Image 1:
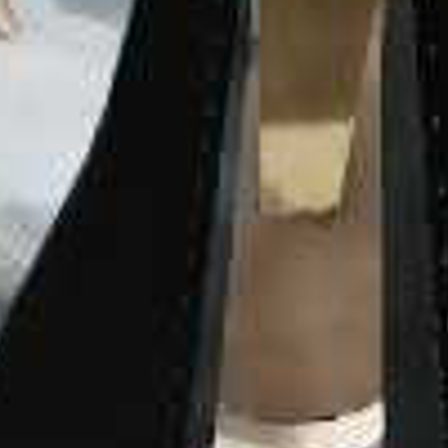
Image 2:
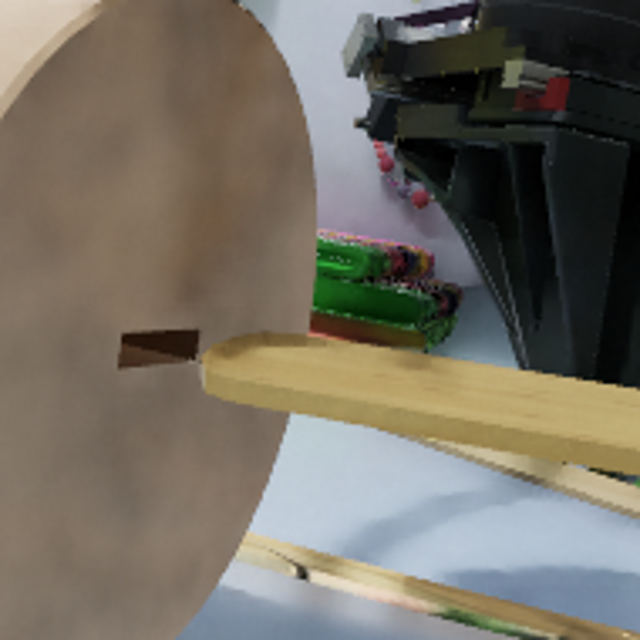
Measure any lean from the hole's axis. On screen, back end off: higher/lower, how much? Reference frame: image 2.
Higher, 3°

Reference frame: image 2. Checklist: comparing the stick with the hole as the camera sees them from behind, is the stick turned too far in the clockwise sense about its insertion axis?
No

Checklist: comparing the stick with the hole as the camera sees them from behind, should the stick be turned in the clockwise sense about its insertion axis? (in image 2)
Yes

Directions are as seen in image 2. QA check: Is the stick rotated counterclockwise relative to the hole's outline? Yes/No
Yes
